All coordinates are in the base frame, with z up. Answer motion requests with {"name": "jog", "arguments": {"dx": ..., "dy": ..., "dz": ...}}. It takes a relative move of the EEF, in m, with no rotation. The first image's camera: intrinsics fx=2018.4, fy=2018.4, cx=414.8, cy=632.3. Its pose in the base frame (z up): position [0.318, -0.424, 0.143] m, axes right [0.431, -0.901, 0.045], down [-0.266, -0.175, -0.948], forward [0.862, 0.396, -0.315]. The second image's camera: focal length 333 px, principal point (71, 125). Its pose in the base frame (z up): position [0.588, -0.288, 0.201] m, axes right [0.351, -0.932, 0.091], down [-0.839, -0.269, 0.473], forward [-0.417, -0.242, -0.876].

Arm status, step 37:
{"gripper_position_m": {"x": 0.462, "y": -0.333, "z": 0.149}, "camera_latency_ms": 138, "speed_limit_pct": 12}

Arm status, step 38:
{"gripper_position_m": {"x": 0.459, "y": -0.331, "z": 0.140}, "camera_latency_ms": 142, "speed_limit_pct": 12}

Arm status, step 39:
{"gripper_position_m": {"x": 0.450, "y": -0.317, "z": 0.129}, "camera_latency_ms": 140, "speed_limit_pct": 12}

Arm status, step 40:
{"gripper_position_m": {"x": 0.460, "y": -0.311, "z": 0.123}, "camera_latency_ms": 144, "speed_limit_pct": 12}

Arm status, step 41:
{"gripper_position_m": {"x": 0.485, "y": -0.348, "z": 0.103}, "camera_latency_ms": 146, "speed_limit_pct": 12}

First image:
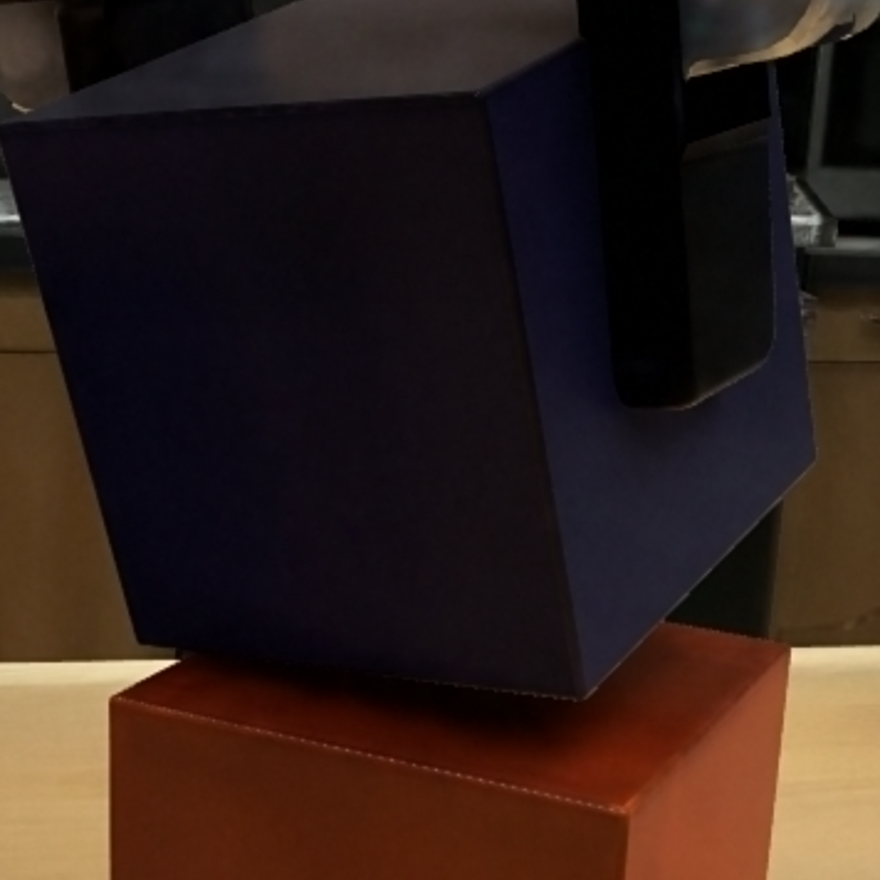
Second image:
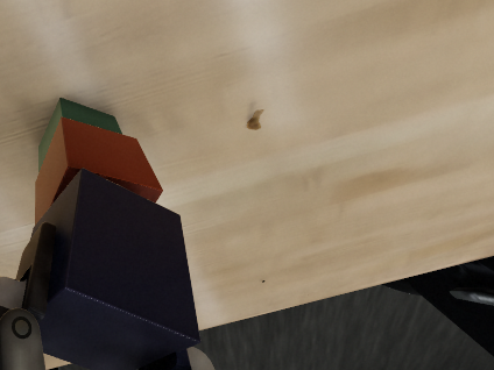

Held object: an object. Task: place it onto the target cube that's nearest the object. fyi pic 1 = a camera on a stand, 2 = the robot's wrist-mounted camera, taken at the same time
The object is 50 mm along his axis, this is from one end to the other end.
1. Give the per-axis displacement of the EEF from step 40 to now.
{"x": 0.025, "y": -0.037, "z": -0.020}
